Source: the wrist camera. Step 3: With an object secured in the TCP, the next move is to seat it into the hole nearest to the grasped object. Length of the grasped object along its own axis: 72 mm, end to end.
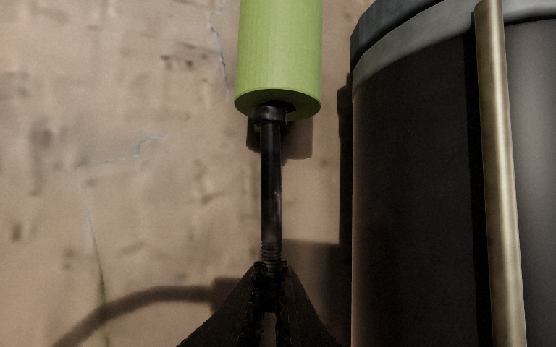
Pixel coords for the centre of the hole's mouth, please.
(277, 107)

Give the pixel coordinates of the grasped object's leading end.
(269, 109)

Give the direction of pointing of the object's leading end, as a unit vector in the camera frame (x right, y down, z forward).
[-0.02, -1.00, 0.06]

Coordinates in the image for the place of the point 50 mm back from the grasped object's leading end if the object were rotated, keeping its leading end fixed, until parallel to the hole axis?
(263, 248)

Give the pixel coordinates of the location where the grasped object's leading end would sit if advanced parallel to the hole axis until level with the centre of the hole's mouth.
(270, 107)

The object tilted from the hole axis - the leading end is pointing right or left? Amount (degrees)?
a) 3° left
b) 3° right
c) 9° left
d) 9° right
a

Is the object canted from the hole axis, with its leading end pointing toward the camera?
yes

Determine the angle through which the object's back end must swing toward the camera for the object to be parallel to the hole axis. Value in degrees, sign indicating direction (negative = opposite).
5

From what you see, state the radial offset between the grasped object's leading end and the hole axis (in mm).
2.8 mm
